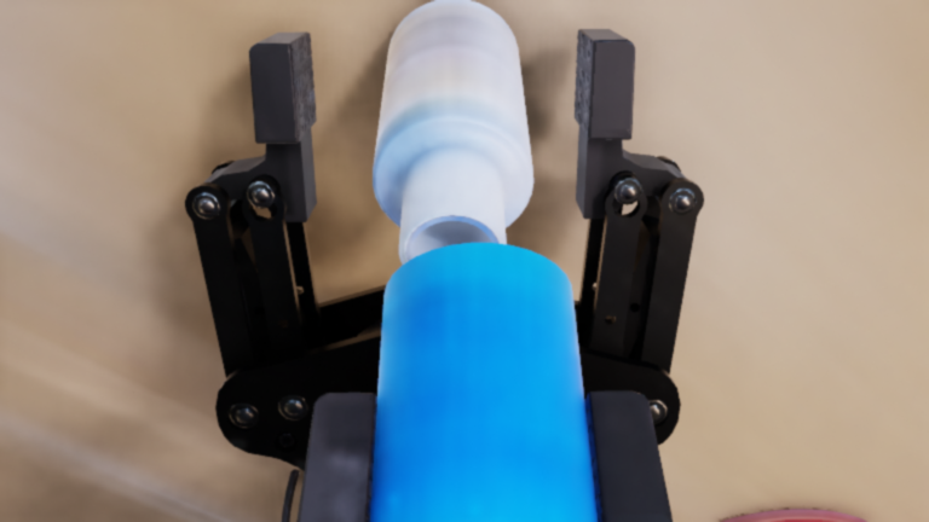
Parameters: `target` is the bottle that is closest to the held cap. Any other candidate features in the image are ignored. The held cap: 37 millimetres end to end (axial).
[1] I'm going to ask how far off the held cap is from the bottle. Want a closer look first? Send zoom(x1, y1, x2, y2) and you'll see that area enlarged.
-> zoom(200, 22, 700, 522)
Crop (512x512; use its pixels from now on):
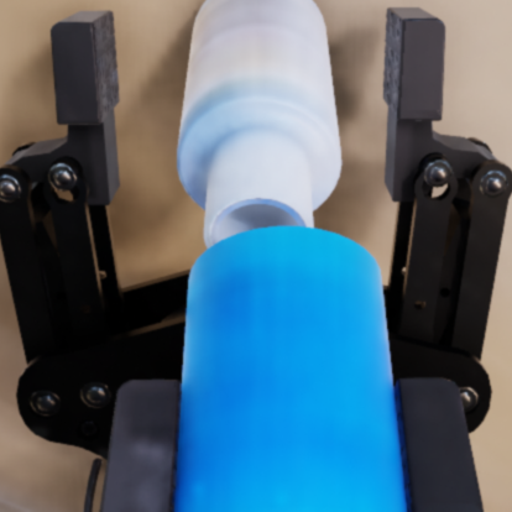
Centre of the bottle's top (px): [259, 235]
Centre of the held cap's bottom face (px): [285, 285]
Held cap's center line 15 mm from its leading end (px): [287, 386]
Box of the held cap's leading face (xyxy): [188, 226, 381, 335]
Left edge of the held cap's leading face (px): [188, 286]
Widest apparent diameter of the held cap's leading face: 193 px
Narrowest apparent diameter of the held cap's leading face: 109 px
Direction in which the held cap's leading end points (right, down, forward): [-0.01, -0.80, 0.61]
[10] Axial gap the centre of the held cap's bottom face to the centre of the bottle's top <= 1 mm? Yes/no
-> No
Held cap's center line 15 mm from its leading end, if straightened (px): [287, 373]
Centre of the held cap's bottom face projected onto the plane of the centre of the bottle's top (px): [283, 234]
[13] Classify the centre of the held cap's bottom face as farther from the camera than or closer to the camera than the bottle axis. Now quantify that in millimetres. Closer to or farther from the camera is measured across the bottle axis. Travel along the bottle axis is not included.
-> 0 mm
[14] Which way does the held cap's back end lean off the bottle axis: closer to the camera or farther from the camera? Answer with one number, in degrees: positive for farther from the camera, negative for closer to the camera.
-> 10
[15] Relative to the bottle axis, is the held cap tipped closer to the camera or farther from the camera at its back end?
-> Farther
